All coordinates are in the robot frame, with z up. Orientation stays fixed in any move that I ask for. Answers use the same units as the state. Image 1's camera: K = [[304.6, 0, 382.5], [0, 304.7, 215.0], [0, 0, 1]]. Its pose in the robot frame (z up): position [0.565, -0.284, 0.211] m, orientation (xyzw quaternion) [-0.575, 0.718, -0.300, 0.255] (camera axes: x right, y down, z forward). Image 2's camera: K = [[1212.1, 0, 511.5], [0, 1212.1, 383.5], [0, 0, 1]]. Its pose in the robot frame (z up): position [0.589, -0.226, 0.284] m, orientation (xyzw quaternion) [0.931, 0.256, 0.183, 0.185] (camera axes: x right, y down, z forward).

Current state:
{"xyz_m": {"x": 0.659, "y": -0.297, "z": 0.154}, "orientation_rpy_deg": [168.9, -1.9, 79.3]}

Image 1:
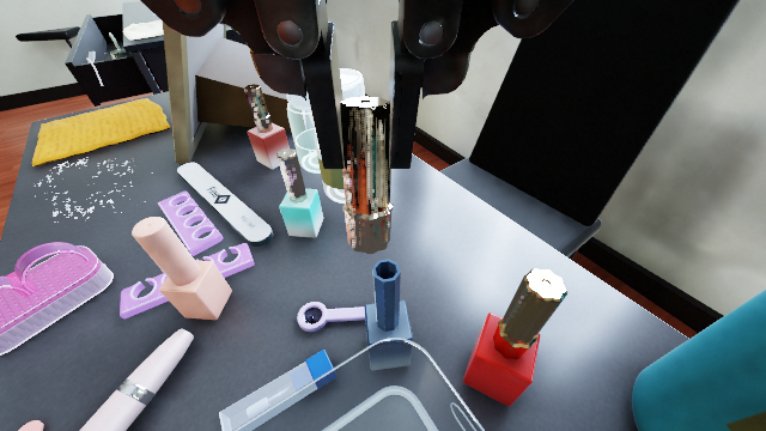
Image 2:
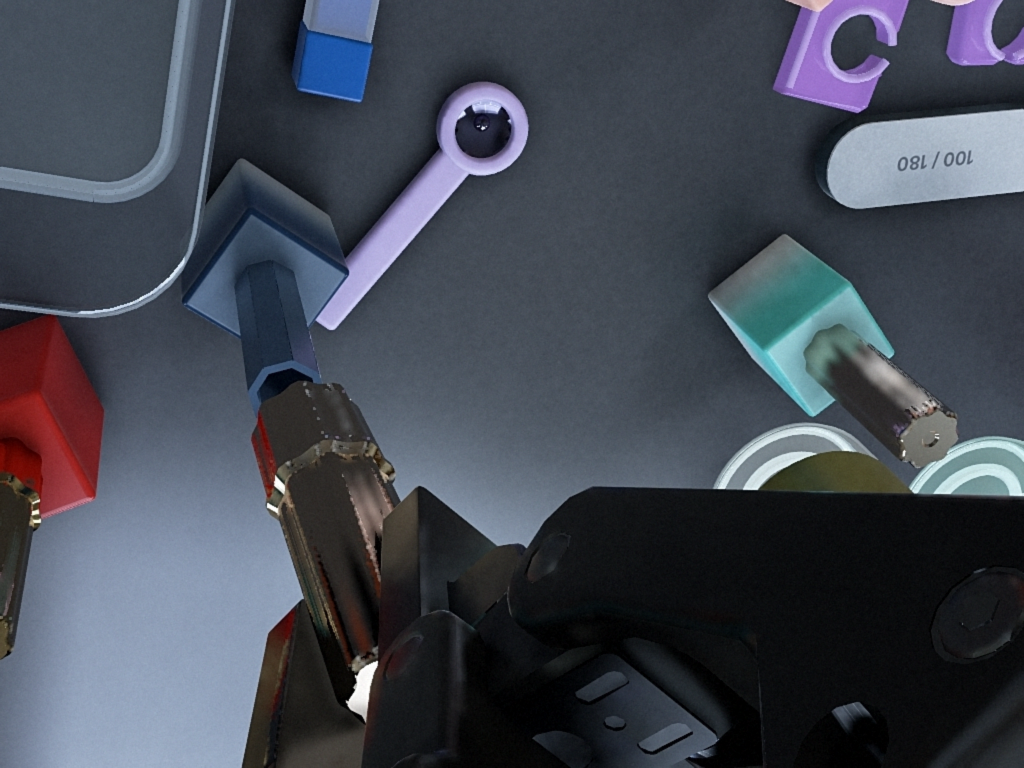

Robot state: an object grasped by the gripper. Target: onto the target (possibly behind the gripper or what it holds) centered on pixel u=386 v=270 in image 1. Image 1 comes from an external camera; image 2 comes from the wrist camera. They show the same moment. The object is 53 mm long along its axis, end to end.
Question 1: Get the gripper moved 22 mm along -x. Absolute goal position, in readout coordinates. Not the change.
{"x": 0.637, "y": -0.297, "z": 0.154}
